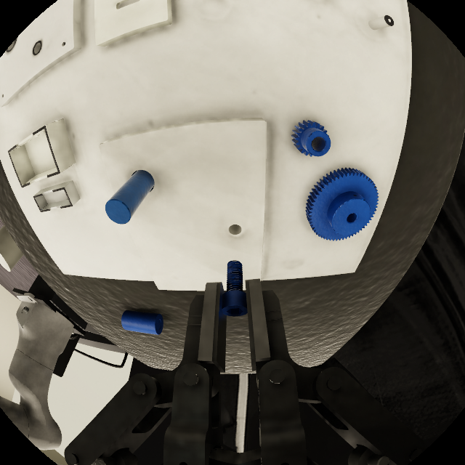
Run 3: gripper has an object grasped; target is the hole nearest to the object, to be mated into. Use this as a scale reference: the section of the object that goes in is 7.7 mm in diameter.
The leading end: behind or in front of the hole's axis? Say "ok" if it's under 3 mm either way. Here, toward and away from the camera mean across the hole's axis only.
In front
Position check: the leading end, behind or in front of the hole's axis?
In front
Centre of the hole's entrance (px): [235, 229]
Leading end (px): [234, 264]
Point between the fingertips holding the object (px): [235, 304]
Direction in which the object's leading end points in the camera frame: [0.00, -0.68, 0.73]
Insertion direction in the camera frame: [0.01, -0.63, 0.78]
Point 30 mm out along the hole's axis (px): [235, 261]
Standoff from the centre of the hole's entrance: 4.20 cm
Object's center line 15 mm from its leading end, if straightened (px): [234, 288]
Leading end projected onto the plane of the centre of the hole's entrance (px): [234, 217]
